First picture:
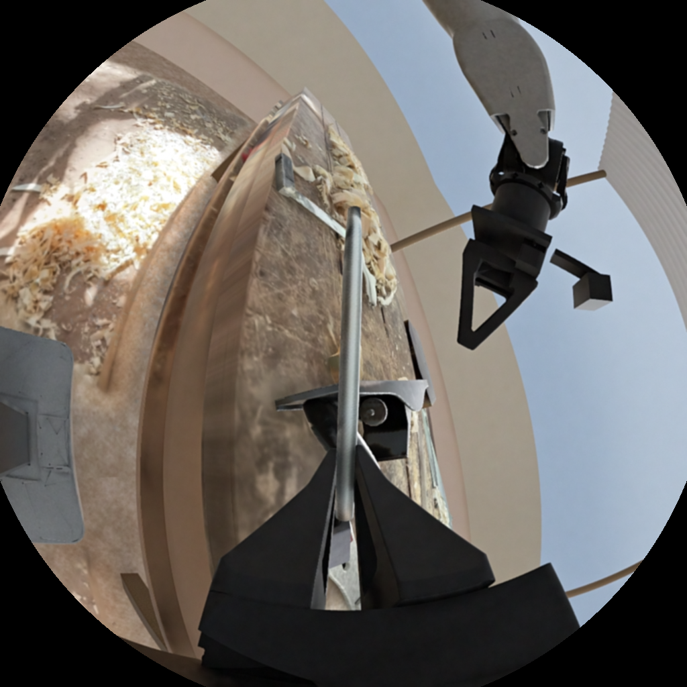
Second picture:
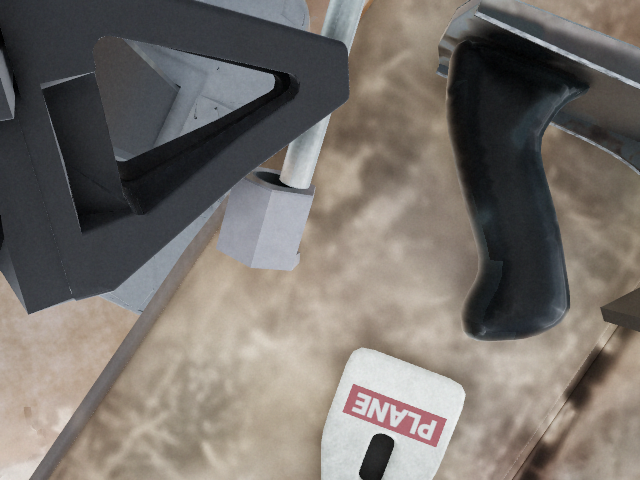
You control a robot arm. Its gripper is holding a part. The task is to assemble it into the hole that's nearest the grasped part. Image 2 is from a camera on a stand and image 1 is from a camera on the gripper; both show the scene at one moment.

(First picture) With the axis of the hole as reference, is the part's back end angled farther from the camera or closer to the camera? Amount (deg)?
0°
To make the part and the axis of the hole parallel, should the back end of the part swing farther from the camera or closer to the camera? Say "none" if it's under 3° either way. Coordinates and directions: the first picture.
none
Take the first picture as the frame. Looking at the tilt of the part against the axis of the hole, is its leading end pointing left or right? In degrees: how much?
1° left
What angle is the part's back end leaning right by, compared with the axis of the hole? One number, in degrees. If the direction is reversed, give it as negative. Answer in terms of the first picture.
1
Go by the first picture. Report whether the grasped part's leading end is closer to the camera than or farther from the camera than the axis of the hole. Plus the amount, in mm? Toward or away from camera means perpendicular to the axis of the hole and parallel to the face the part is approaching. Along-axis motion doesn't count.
1 mm farther
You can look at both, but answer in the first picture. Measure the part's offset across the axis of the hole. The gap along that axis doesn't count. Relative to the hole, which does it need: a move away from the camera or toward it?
toward
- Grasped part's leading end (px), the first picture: (344, 517)
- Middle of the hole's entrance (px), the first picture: (326, 520)
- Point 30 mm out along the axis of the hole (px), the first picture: (325, 466)
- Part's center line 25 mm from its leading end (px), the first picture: (346, 472)
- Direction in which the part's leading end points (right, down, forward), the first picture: [-0.03, 1.00, -0.06]
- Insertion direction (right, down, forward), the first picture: [-0.02, 1.00, -0.06]
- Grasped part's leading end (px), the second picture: (293, 185)
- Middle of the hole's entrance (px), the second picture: (277, 179)
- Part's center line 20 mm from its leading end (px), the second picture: (314, 113)
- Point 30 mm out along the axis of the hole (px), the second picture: (306, 73)
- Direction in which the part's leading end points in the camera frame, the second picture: [-0.29, 0.90, 0.32]
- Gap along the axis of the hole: 1 mm
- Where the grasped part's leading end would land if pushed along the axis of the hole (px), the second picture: (292, 190)
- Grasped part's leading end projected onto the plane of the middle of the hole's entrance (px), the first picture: (344, 519)
